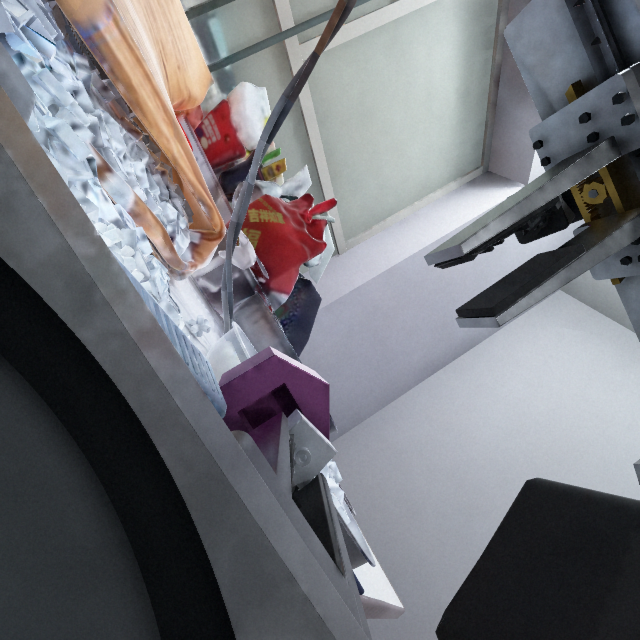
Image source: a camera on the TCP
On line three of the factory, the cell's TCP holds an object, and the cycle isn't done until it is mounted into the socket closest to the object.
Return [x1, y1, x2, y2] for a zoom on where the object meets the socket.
[200, 340, 420, 560]
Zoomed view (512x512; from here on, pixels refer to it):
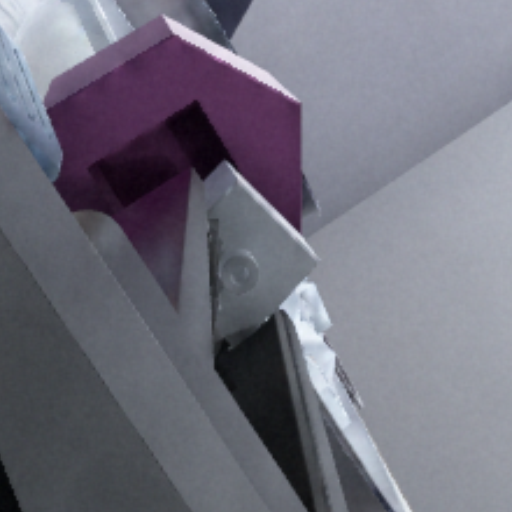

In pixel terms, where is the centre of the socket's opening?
[174, 185]

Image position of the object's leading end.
[223, 238]

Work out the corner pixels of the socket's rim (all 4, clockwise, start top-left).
[86, 167], [196, 99], [258, 202], [151, 271]

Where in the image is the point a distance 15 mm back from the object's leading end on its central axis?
[239, 272]

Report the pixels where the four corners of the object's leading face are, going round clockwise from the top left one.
[224, 159], [299, 234], [221, 318], [143, 243]

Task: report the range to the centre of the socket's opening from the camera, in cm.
13.7 cm

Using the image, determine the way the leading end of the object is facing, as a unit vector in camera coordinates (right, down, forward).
[-0.22, 0.02, 0.98]

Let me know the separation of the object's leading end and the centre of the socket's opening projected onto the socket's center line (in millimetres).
2.8 mm

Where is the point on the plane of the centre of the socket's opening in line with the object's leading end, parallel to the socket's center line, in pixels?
[220, 232]

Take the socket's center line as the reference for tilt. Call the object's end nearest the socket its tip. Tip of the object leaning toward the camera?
No

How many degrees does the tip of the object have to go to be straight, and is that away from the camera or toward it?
2°, toward the camera

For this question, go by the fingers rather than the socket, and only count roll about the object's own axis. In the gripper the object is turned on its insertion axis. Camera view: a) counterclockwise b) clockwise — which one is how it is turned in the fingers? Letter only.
a

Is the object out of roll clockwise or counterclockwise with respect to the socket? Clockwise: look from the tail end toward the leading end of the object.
Counterclockwise

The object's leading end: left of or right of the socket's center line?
Right

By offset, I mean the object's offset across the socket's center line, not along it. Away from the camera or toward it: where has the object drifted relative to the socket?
Away from it

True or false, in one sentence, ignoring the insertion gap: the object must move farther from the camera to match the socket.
False, it must not move farther from the camera.
